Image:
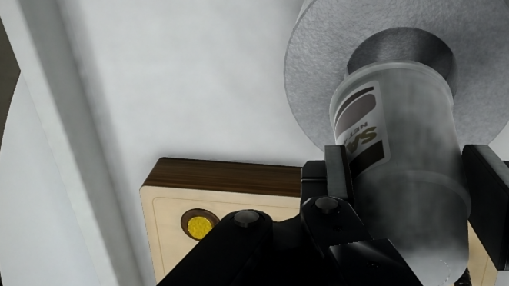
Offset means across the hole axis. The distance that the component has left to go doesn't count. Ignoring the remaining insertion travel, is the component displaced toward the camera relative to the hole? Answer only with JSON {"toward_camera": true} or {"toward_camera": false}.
{"toward_camera": true}

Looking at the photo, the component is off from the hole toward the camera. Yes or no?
Yes

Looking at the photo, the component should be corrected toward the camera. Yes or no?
No

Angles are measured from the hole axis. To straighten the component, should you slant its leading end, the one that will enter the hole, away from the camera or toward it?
away

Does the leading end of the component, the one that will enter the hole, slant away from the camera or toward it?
toward

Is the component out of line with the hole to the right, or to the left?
left

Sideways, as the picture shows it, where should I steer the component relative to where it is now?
Further right

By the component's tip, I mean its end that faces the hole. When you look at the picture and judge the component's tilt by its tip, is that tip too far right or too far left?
The tip is too far left.
